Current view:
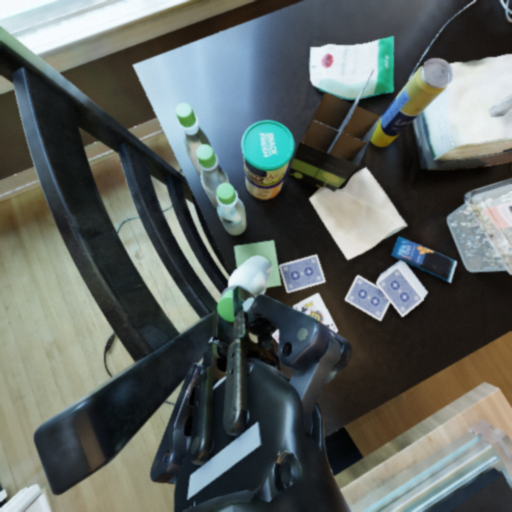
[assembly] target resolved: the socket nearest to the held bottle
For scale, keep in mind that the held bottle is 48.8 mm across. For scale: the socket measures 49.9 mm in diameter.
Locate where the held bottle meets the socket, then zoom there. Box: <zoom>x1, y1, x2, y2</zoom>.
<zoom>210, 230, 310, 330</zoom>
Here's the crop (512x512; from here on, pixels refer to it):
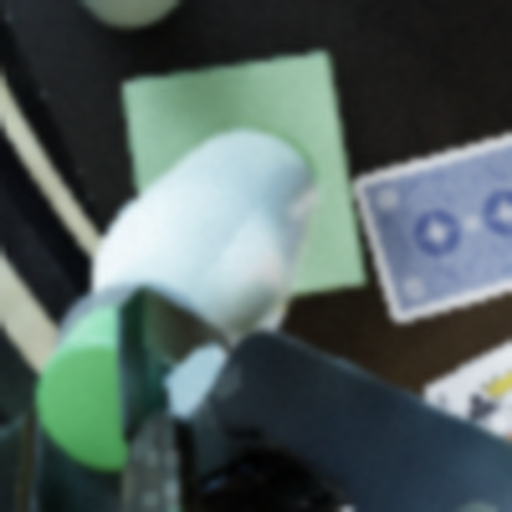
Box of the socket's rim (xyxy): [186, 125, 320, 260]
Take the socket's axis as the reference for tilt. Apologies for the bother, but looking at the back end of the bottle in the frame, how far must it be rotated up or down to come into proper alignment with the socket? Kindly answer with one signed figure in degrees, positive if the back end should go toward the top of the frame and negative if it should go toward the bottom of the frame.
+16°
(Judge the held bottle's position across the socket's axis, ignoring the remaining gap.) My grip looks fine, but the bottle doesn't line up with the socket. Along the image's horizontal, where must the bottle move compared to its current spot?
To the right of it.
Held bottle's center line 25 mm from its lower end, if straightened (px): (249, 197)
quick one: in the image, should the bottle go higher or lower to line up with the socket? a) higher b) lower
a
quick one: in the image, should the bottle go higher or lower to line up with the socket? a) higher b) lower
a
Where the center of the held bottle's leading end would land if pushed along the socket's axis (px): (243, 206)
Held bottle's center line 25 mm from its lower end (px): (234, 219)
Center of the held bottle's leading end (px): (246, 202)
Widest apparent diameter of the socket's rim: 135 px
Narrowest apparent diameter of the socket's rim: 133 px
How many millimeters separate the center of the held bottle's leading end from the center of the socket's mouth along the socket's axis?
Can't tell exactly from nearly end-on: roughly 19 to 56 mm. A side view would settle it.
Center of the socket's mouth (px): (253, 192)
